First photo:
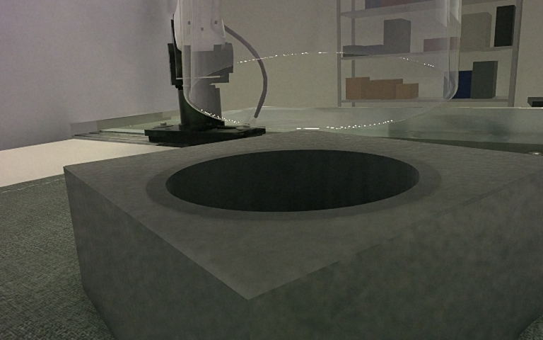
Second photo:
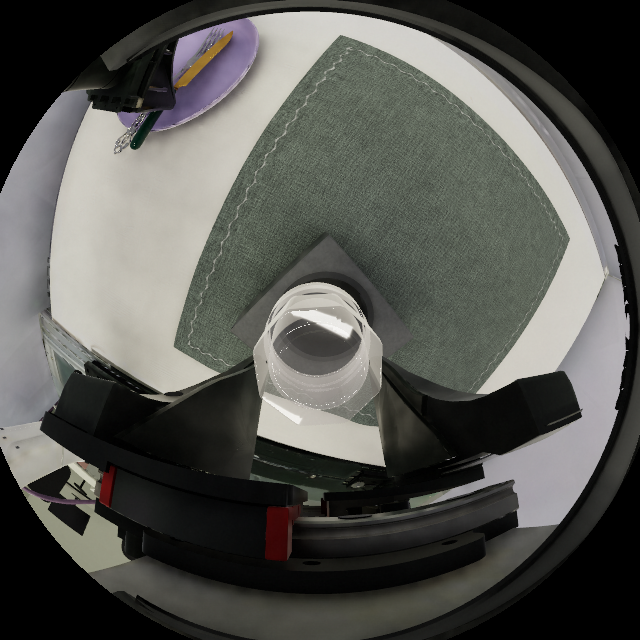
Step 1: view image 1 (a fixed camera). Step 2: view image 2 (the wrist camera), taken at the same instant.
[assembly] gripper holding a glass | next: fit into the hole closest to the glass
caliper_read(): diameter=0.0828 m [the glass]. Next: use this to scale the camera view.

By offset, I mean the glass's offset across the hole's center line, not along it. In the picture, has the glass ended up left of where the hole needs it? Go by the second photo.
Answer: Yes
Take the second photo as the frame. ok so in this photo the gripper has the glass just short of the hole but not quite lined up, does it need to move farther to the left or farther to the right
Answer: farther to the right
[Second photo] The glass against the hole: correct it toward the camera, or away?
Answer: away
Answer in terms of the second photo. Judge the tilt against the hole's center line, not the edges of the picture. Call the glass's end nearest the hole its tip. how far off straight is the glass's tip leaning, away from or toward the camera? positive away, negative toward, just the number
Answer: +15°
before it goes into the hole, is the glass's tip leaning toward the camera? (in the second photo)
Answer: no
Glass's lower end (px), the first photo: [315, 81]
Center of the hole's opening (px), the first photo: [290, 171]
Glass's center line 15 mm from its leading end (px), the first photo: [315, 32]
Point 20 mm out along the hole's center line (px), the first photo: [288, 113]
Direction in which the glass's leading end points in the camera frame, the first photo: [0.05, 0.88, 0.46]
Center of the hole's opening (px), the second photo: [325, 320]
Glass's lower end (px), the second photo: [316, 331]
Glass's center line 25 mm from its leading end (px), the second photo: [316, 339]
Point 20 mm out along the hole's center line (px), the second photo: [326, 329]
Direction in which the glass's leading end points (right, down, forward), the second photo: [-0.03, -0.17, 0.99]
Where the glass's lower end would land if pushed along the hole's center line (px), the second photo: [315, 317]
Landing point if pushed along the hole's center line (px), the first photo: [317, 173]
